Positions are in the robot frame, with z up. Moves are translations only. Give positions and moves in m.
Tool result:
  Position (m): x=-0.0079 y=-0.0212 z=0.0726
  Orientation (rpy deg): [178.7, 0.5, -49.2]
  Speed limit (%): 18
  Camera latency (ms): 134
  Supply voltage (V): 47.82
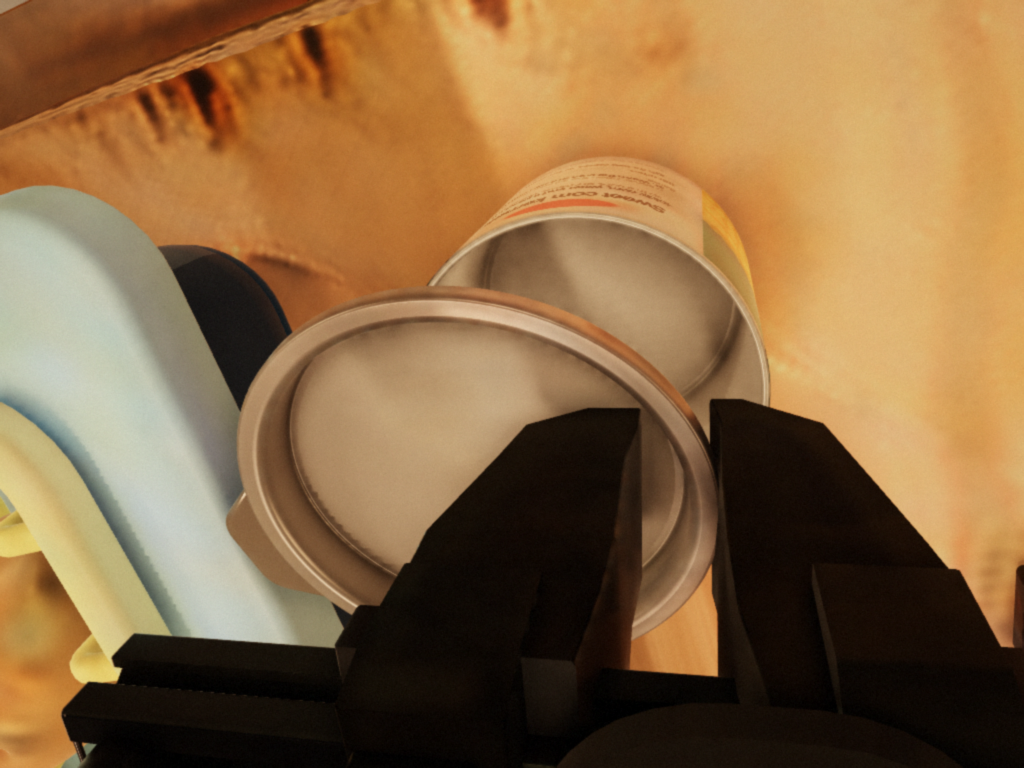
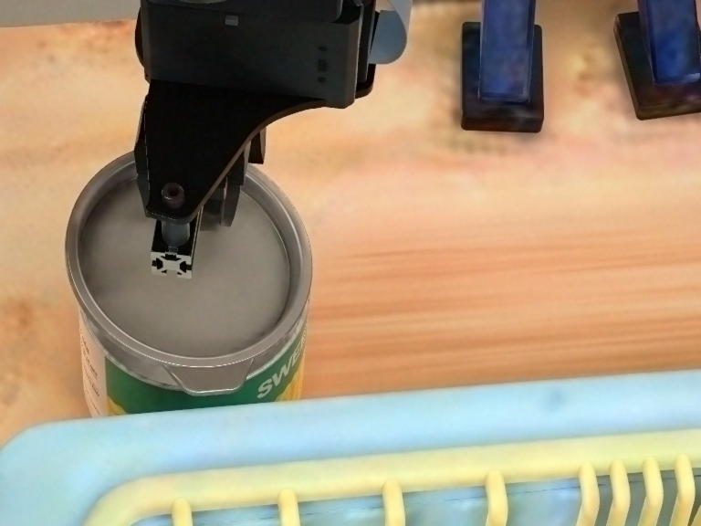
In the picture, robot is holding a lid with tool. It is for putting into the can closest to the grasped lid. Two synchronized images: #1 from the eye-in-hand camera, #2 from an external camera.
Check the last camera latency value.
134 ms

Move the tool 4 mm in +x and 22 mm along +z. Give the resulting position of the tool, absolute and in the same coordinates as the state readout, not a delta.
x=-0.0039 y=-0.0212 z=0.0946

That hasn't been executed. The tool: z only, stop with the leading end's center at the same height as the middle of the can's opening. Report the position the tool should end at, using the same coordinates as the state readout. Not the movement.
x=-0.0079 y=-0.0212 z=0.0467
